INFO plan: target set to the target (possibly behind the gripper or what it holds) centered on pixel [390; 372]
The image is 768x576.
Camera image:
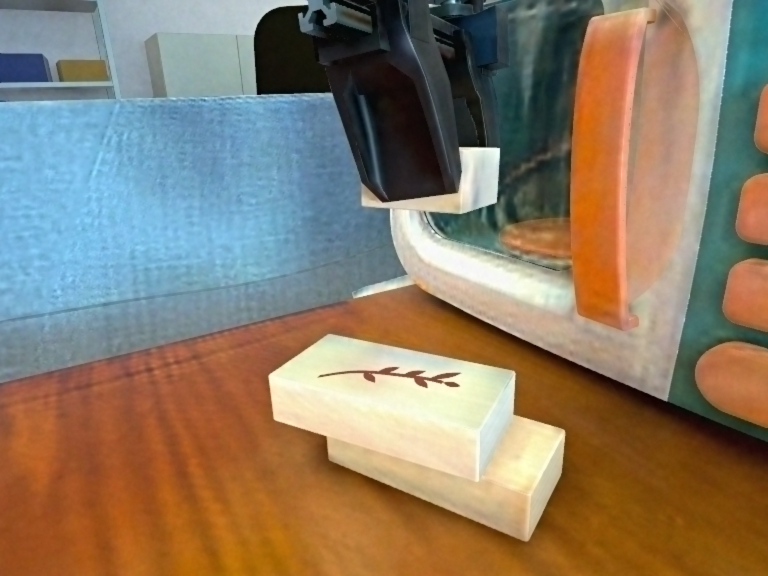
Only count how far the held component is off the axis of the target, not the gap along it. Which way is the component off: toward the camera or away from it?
Away from the camera, 24.3 mm.

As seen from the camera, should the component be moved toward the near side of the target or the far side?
near

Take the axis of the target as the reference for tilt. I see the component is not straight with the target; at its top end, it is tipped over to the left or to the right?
It is tipped to the right.

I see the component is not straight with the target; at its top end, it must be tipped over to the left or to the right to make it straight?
It must be tipped to the left.

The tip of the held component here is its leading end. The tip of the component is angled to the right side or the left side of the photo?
It is angled to the left side.

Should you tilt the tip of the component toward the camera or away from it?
away

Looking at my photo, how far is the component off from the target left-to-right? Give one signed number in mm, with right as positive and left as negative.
+12.4 mm
